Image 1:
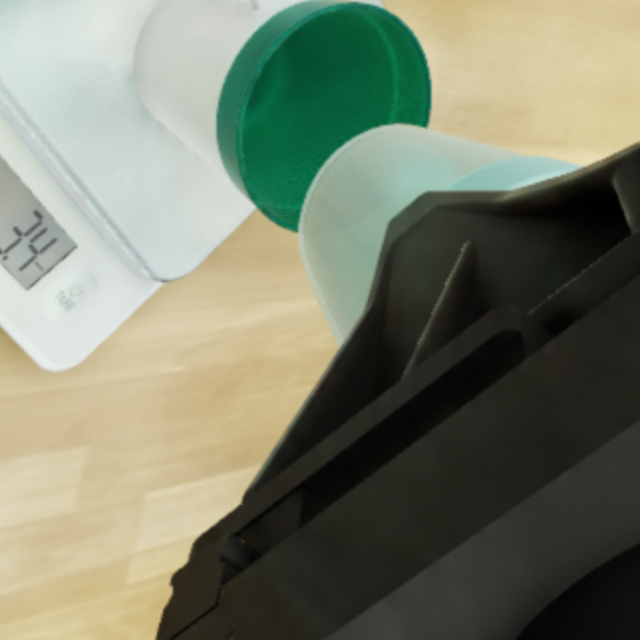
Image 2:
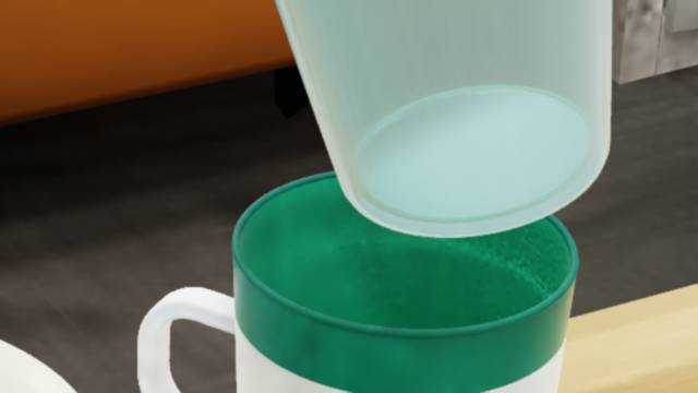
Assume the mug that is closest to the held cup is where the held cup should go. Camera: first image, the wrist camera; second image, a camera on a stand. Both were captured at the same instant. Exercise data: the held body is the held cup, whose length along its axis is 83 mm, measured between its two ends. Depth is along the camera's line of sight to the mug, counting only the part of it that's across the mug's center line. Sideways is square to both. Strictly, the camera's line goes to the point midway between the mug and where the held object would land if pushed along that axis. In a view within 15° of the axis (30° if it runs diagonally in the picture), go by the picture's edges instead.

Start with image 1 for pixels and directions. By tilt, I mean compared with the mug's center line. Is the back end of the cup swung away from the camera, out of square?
No

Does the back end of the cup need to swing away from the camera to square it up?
Yes

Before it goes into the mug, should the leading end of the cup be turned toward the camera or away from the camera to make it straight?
toward

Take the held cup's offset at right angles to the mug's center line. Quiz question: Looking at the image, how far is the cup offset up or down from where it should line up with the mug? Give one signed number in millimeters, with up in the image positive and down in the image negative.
-19.5 mm

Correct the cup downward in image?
No

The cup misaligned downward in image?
Yes
